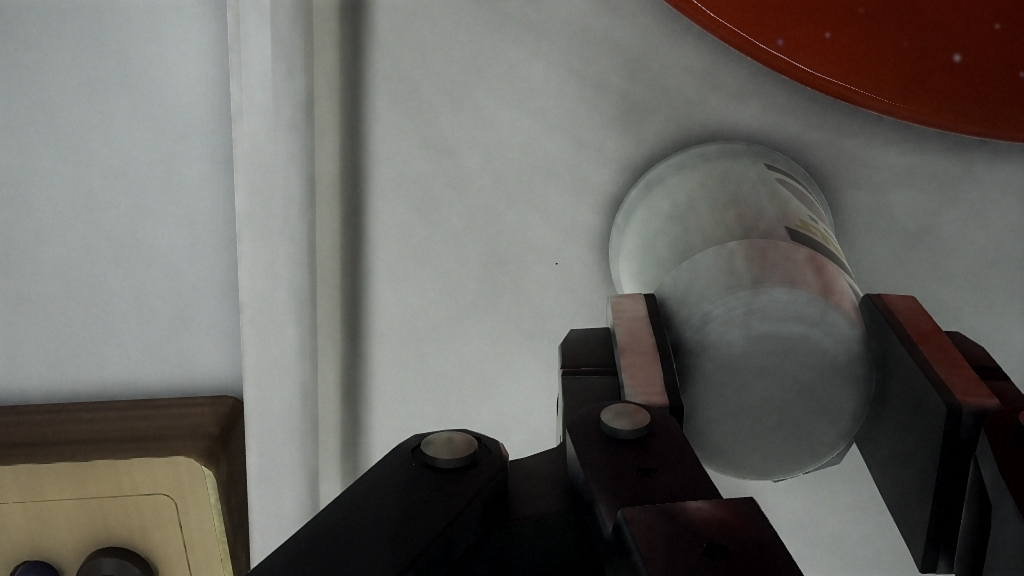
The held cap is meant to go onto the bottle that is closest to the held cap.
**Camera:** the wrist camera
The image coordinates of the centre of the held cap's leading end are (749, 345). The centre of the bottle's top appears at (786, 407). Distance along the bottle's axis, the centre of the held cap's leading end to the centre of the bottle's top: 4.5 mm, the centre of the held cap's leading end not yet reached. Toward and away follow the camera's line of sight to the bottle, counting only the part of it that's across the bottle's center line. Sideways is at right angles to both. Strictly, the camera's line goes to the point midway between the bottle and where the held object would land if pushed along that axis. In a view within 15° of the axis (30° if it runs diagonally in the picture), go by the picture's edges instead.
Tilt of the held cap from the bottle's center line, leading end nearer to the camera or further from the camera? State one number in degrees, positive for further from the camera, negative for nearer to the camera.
+0.4
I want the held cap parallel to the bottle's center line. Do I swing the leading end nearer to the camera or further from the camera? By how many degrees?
0.4° nearer
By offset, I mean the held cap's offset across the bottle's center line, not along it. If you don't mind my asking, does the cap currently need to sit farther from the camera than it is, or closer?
farther
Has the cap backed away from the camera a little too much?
No
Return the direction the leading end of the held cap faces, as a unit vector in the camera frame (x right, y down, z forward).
[0.01, -0.38, 0.92]
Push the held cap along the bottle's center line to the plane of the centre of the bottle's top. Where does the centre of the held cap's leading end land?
(743, 331)
